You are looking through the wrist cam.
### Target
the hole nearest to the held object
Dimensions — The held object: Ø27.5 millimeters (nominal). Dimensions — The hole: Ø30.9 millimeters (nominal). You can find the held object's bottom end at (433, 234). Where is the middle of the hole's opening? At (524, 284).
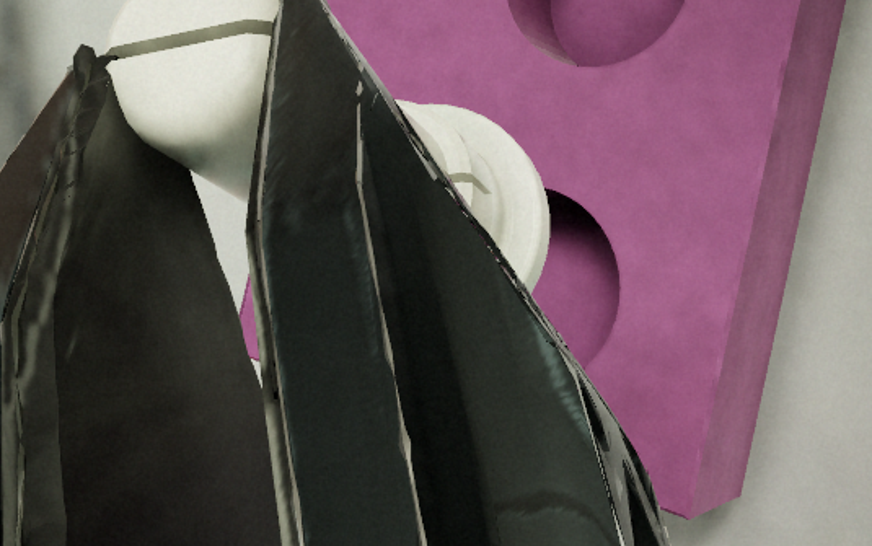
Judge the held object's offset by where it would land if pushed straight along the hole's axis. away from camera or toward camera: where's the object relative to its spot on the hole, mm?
toward camera, 15.0 mm

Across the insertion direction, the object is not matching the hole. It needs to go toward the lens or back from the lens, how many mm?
Back from the lens, 15.0 mm.

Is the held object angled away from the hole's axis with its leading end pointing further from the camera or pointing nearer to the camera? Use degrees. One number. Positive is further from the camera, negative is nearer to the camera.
+6

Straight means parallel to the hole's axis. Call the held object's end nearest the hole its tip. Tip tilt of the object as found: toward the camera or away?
As found, the tip is tilted 6° away from the camera.

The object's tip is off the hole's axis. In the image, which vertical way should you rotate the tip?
Up

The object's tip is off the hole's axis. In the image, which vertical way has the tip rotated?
Down

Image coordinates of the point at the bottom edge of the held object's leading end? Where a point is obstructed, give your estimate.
(416, 358)

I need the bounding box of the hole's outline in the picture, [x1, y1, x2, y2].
[436, 185, 619, 386]

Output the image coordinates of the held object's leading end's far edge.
(323, 225)

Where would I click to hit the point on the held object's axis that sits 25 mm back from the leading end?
(348, 169)

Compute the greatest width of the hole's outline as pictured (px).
201

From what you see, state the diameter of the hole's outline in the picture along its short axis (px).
183

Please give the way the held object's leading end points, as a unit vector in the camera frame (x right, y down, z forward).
[0.39, 0.38, 0.84]

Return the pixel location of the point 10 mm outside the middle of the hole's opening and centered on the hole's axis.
(498, 283)

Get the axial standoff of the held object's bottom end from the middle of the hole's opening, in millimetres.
62.3

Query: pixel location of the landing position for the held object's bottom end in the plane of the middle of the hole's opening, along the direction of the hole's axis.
(618, 254)

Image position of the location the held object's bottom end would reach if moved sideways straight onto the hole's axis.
(316, 275)
